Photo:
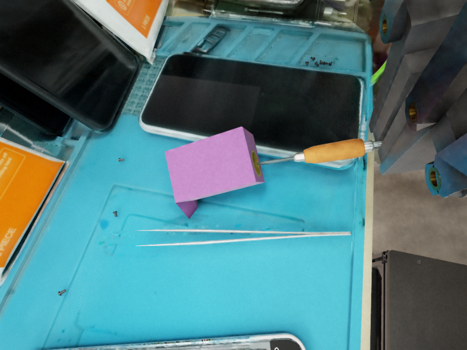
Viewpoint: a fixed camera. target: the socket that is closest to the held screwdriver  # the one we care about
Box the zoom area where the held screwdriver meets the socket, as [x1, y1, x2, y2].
[240, 110, 340, 210]
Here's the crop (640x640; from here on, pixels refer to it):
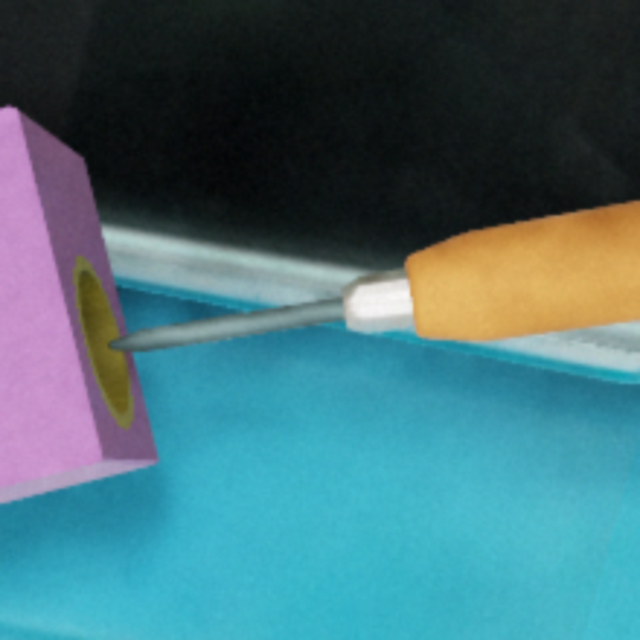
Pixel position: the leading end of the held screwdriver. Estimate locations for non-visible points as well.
(108, 346)
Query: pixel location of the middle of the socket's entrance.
(104, 342)
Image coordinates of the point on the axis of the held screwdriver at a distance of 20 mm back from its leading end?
(346, 307)
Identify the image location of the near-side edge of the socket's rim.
(88, 346)
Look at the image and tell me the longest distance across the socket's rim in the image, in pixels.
150
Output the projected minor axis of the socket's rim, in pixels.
30
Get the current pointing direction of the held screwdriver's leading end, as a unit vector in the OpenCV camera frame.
[-0.96, 0.15, 0.24]
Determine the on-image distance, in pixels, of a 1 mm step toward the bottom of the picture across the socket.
11.7
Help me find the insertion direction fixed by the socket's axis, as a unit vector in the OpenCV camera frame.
[-0.92, 0.25, 0.29]
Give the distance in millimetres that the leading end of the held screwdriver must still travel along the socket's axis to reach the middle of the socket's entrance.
0.3 mm
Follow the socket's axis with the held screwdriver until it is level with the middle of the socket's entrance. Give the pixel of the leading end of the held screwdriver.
(105, 347)
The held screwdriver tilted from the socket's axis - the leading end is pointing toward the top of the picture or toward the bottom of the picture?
Up
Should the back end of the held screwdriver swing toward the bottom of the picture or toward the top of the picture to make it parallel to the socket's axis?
Up
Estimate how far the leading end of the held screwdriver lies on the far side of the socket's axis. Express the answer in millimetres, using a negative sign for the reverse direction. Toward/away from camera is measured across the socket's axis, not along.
-0.1
